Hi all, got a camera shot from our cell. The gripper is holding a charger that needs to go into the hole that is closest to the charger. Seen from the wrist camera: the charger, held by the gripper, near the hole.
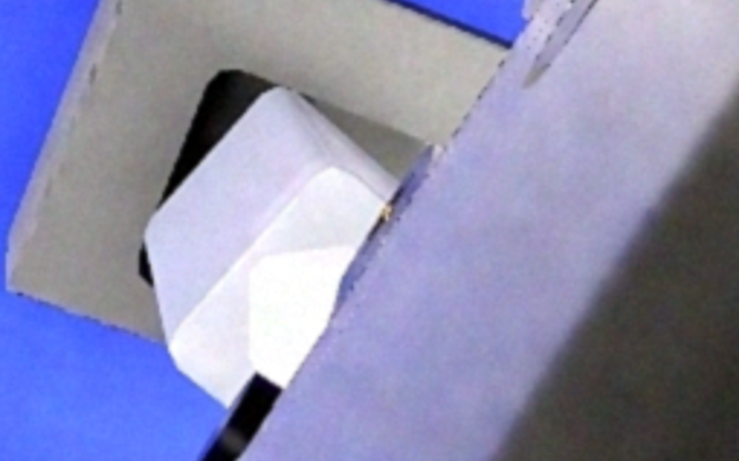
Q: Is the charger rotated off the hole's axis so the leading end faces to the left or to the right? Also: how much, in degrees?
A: 0°
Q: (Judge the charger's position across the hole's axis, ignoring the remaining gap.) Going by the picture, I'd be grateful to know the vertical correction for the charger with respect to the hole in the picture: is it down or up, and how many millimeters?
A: Up, 1.0 mm
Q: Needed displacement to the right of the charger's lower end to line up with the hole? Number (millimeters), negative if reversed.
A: 2.0
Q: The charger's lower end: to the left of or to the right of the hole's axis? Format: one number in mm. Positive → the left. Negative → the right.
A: 2.0
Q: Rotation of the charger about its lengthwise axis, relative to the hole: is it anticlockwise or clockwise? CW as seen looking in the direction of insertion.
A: Clockwise
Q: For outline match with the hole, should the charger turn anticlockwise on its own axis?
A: Yes
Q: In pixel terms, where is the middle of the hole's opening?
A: (328, 228)
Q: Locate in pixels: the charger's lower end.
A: (324, 256)
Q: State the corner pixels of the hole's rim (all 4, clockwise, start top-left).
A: (216, 60), (524, 179), (436, 388), (128, 279)
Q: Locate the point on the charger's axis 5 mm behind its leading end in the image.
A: (330, 268)
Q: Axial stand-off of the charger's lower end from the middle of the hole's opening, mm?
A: 9.5 mm
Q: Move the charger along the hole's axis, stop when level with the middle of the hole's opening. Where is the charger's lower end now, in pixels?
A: (312, 237)
